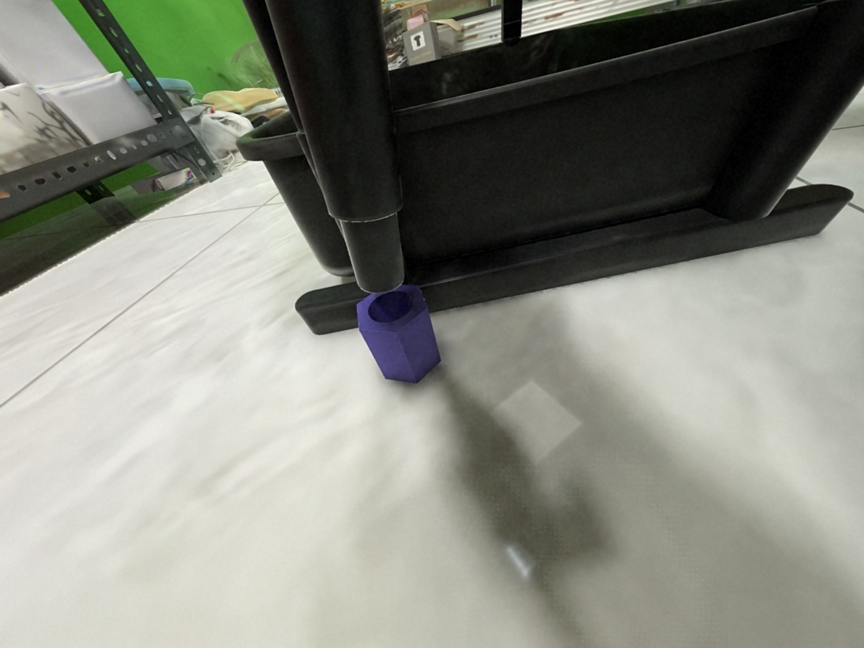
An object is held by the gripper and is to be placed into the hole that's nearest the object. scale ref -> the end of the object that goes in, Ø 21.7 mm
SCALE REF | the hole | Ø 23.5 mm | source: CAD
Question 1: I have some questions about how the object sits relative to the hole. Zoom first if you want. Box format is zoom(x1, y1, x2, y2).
zoom(210, 80, 510, 380)
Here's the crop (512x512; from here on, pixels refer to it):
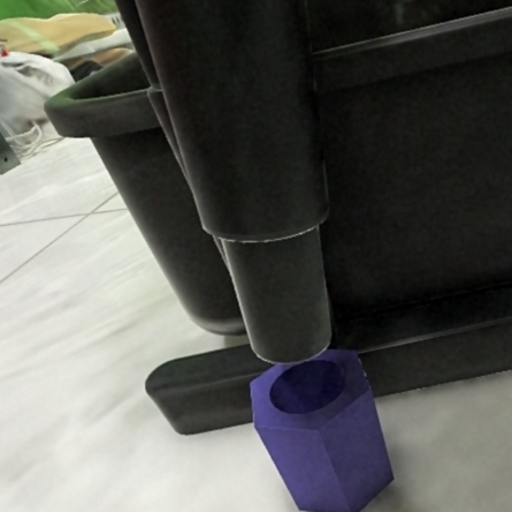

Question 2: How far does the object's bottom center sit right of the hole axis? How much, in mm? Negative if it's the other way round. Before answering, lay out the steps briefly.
Bottom at [292, 341], hole at [307, 385]
Gap along the axis ≈ 16.0 mm
Pushed straight in, it lands at [308, 385]
Its miss has a component of 1.1 px right
Scale that way ≈ 3.4 px/mm
Offset = 1.1 / 3.4 = 0.3 mm
Answer: 0.3

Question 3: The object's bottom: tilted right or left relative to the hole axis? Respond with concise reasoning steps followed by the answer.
Bottom at [292, 341]
50 mm back along its center line: [250, 131]
If it were straight, that would be at [215, 138]
The difference has a component of 35.0 px right
At about 5.08 px/mm, that's 35.0 / 5.08 = 6.9 mm
Its rear end leans asin(6.9 / 50) = 8° that way, so its bottom points left
Answer: left

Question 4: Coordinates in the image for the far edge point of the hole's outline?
[299, 363]

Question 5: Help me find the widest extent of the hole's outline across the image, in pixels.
80 px

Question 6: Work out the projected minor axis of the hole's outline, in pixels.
49 px

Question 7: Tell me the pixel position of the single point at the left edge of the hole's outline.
[269, 399]

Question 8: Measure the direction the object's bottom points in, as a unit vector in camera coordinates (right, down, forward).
[0.04, 0.72, 0.69]

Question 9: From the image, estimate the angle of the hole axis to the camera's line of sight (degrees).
52°

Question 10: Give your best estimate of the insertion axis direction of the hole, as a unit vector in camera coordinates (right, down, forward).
[0.18, 0.69, 0.70]
